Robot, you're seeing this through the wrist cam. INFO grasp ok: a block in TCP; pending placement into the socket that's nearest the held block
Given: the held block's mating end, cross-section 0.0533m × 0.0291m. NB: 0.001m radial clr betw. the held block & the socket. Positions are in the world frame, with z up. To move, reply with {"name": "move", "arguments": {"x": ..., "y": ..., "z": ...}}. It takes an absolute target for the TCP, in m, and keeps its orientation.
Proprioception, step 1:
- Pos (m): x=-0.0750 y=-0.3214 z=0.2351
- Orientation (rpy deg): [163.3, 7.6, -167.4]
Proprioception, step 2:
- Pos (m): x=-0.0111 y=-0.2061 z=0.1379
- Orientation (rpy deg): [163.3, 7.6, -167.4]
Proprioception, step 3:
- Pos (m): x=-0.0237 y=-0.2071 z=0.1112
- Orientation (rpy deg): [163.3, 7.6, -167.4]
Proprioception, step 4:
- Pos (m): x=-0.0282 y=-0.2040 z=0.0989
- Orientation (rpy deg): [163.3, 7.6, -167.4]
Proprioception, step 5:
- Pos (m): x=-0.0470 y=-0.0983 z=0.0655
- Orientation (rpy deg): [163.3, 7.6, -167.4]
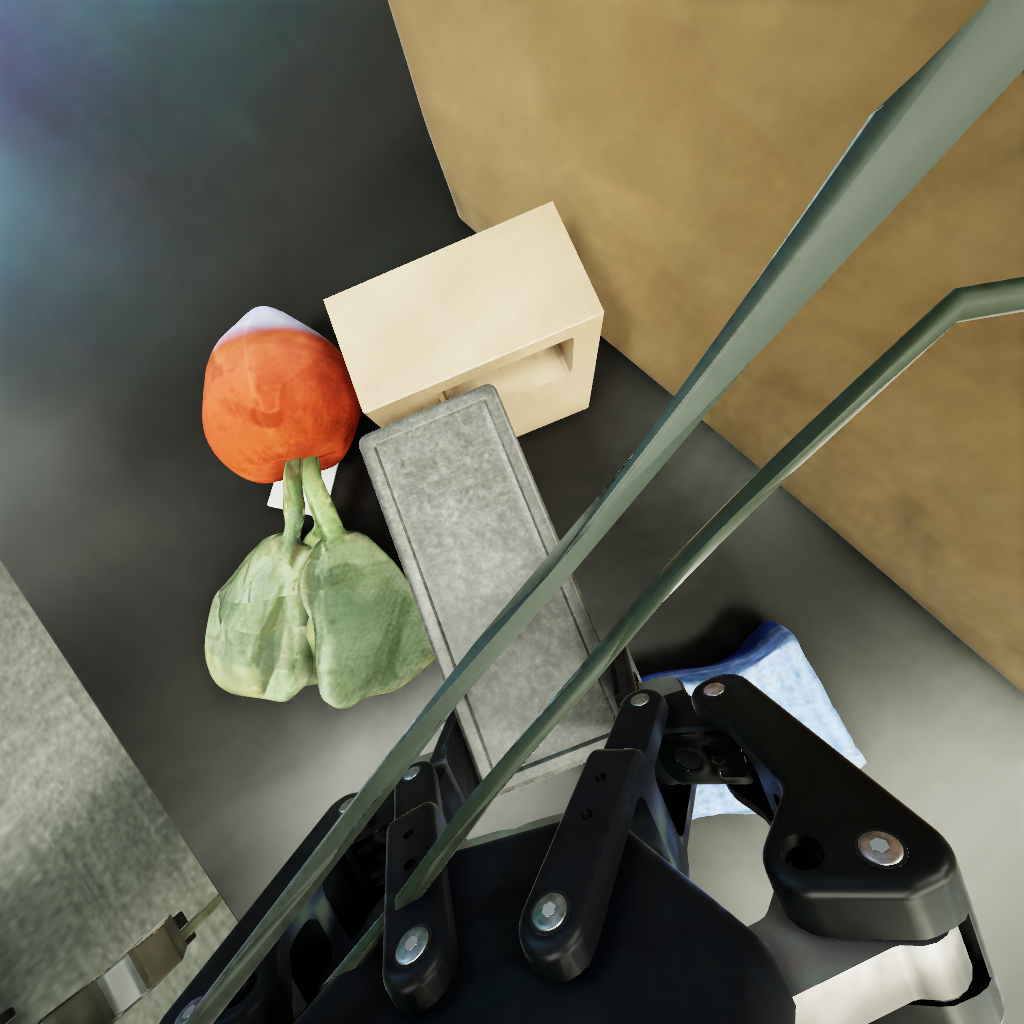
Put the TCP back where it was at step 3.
{"name": "move", "arguments": {"x": -0.0237, "y": -0.2071, "z": 0.1112}}
